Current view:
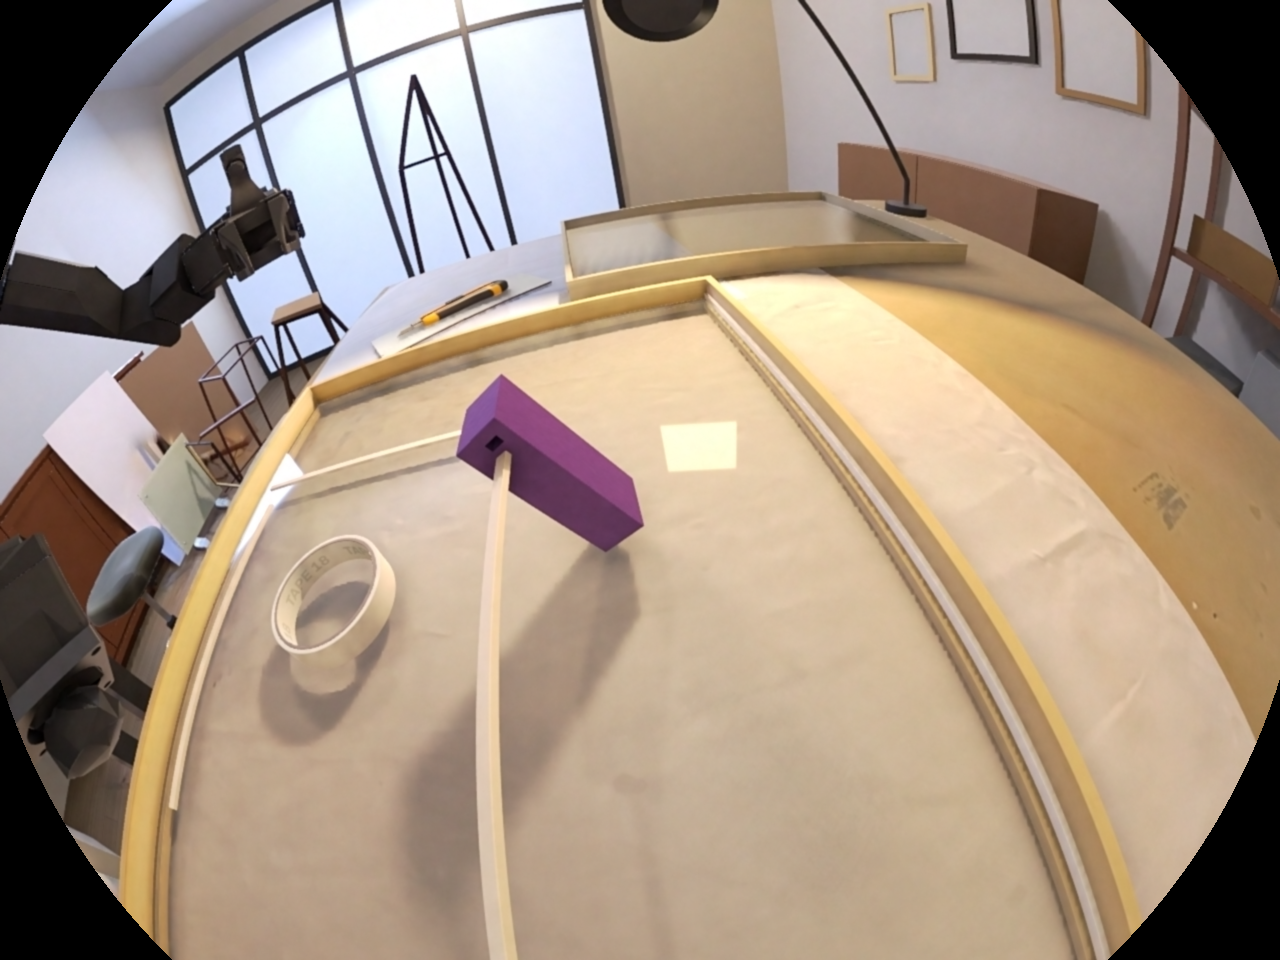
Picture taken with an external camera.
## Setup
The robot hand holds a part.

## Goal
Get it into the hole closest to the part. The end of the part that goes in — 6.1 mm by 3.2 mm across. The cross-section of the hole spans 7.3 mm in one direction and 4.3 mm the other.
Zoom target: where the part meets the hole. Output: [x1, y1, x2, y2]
[460, 400, 560, 500]
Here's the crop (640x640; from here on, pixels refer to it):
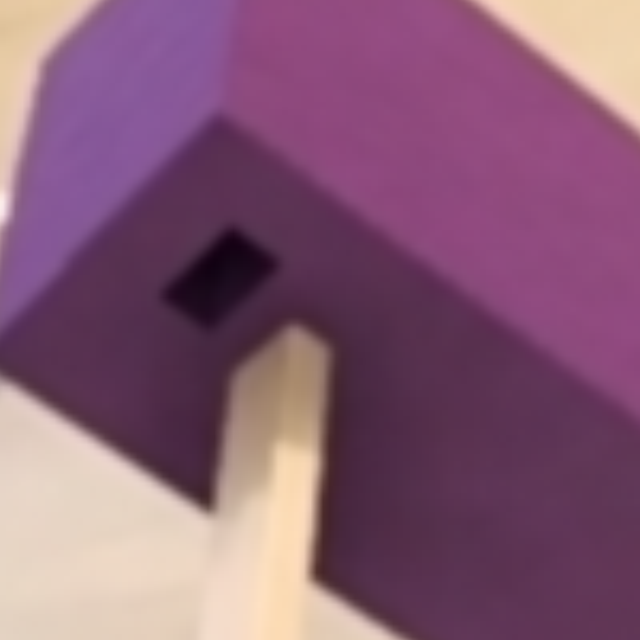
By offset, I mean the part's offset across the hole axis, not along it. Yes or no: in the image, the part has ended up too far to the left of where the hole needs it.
No
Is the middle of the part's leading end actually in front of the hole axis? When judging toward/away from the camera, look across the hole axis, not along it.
No
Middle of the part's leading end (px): x=281, y=363
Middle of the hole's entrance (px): x=220, y=279
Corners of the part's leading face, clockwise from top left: x=230, y=377, x=293, y=321, x=332, y=350, x=269, y=405
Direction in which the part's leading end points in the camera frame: [-0.16, -0.66, 0.74]
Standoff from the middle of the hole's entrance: 1 mm
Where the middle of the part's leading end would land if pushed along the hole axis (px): x=282, y=349
